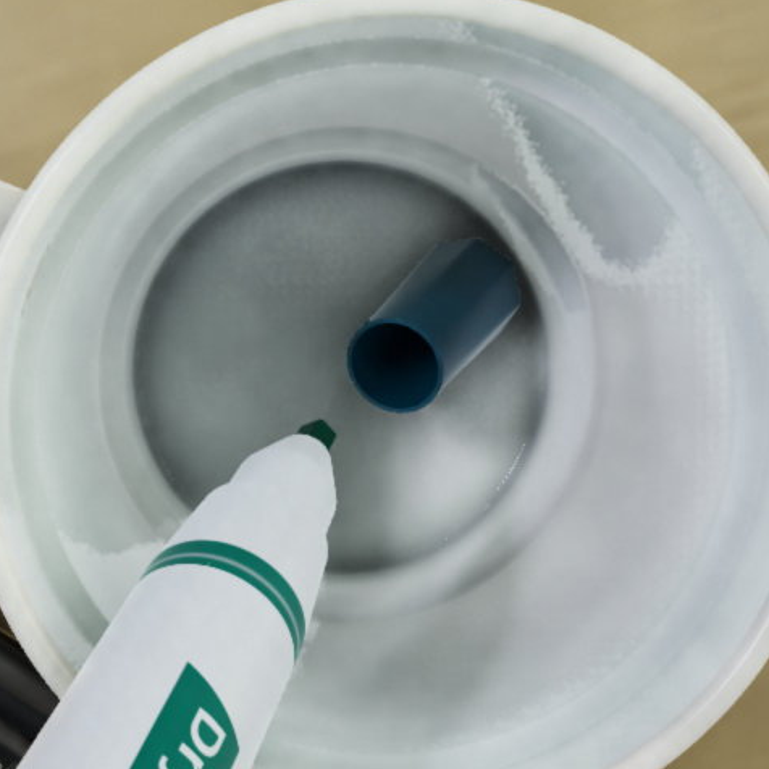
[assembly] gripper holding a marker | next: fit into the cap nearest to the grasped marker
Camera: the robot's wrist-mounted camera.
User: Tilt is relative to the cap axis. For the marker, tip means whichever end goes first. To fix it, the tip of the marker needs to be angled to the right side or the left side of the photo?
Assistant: It needs to be angled to the right side.

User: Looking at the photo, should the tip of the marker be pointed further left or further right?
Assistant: It should be pointed further right.

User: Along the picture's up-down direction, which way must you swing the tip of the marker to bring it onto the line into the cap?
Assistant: Downward

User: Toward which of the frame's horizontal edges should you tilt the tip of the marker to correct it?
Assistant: Toward the bottom edge

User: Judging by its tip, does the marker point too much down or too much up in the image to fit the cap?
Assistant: up

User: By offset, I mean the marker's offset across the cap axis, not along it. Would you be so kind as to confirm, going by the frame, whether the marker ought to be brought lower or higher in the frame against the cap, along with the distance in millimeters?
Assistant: Lower, 3 mm
